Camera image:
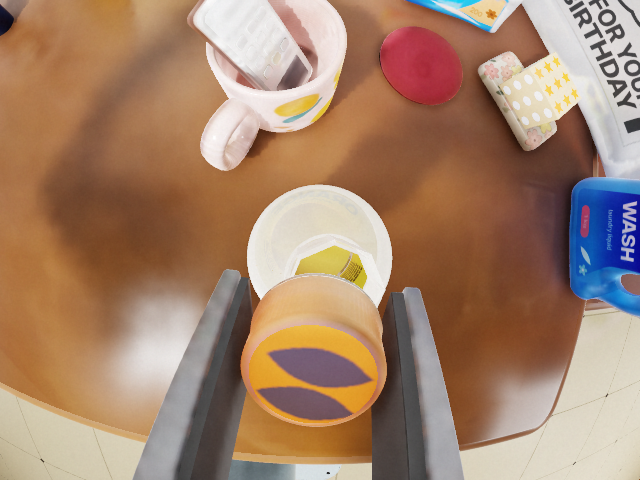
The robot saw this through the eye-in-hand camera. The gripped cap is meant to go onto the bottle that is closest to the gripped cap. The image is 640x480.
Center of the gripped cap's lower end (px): [316, 332]
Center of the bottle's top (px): [334, 292]
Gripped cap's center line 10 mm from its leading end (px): [314, 354]
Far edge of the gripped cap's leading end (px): [331, 381]
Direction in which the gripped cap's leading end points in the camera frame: [0.04, -0.24, 0.97]
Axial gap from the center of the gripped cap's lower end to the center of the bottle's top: 0.57 cm
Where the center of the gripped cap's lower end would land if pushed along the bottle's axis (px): [315, 324]
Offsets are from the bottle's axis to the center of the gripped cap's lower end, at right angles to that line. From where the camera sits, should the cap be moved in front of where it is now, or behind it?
in front
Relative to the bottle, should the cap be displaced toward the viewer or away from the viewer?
Toward the viewer
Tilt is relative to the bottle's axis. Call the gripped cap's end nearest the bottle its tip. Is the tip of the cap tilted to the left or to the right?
The tip is tilted to the right.
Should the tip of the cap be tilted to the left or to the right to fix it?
The tip should be tilted to the left.
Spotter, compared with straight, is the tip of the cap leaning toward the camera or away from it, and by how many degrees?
Toward the camera, 6.2°
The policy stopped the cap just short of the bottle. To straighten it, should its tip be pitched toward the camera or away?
Its tip should be pitched away from the camera.
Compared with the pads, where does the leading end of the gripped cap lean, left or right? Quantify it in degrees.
0.1° right
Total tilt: 9.8°
